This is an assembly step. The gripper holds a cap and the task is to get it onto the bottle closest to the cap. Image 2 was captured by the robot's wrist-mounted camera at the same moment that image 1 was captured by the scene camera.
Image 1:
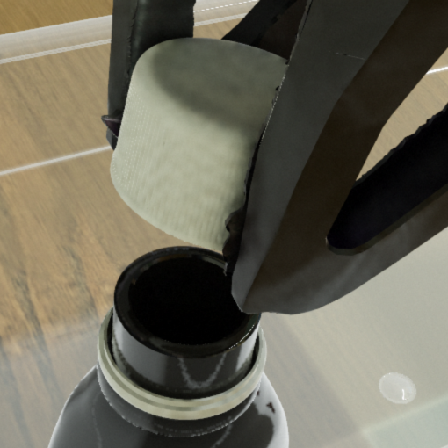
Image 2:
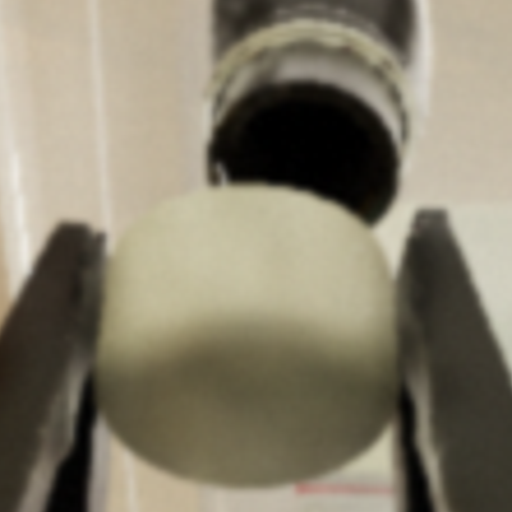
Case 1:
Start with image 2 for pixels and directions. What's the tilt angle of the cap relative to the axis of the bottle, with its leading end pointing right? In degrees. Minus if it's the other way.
-8
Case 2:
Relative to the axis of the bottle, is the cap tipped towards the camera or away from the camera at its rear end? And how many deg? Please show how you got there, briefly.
Leading end at (249, 290)
10 mm back along its center line: (247, 363)
If it were straight, that would be at (236, 347)
The difference has a component of 14.9 px away from the camera
At about 8.05 px/mm, that's 14.9 / 8.05 = 1.9 mm
Its rear end leans asin(1.9 / 10) = 11° that way, so its leading end points towards the camera
So: away, 11°
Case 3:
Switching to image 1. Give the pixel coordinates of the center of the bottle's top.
(189, 297)
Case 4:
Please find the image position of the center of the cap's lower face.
(215, 190)
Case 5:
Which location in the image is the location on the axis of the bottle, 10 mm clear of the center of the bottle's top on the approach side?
(194, 255)
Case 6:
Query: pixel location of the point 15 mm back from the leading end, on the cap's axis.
(243, 93)
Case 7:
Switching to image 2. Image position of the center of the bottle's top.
(302, 171)
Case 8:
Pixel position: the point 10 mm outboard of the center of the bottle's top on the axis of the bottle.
(295, 212)
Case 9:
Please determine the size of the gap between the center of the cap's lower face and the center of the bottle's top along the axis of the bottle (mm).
26.7 mm
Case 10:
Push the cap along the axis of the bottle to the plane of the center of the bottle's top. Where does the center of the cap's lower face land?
(275, 170)
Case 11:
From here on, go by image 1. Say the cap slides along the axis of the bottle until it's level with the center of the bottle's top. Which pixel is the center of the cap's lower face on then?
(197, 312)
